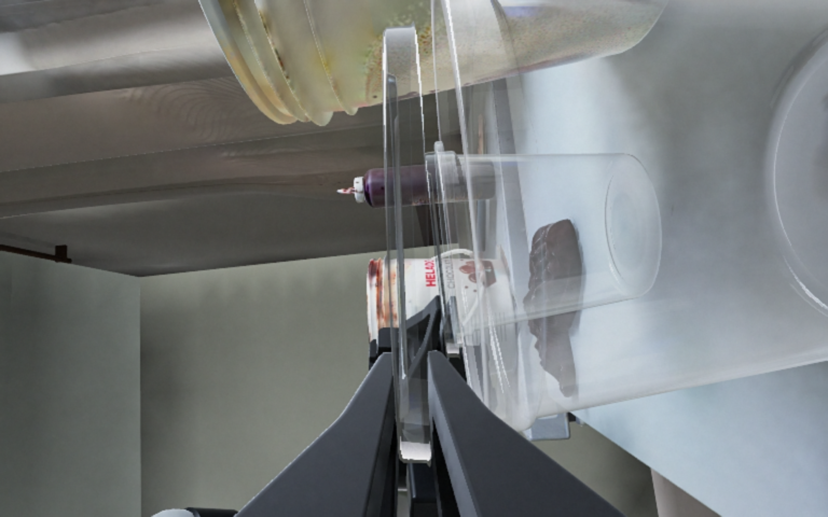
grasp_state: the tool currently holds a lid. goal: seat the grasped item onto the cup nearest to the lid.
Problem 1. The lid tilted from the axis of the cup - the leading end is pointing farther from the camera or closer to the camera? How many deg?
3° farther
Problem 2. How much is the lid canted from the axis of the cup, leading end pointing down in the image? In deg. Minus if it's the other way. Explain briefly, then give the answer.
Leading end at [418, 246]
10 mm back along its center line: [386, 247]
If it were straight, that would be at [386, 249]
The difference has a component of 2.3 px up in the image
At about 3.21 px/mm, that's 2.3 / 3.21 = 0.7 mm
Its rear end leans asin(0.7 / 10) = 4° that way, so its leading end points down in the image
Final answer: 4
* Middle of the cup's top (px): [454, 220]
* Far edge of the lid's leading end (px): [414, 243]
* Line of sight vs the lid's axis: 88°
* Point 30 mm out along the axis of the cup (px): [342, 233]
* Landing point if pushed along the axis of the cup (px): [453, 242]
